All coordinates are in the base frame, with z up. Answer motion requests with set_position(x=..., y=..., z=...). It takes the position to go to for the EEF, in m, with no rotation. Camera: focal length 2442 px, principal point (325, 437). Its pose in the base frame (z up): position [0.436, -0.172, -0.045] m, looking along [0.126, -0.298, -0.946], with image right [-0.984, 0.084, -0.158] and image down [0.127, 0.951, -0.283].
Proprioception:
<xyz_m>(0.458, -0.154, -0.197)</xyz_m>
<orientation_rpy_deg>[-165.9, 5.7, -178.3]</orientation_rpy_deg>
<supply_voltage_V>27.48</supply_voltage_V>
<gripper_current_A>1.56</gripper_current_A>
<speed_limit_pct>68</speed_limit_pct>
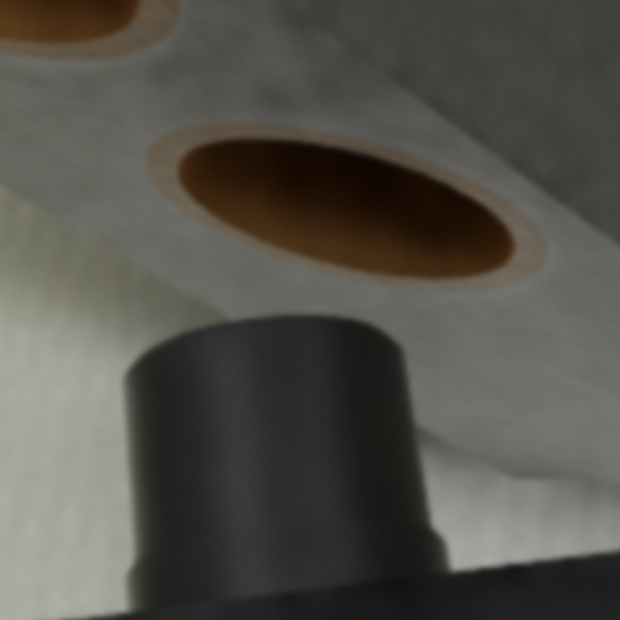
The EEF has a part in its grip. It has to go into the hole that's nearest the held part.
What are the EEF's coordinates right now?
(0.458, -0.154, -0.197)
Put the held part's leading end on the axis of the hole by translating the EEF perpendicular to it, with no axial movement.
set_position(x=0.456, y=-0.153, z=-0.202)
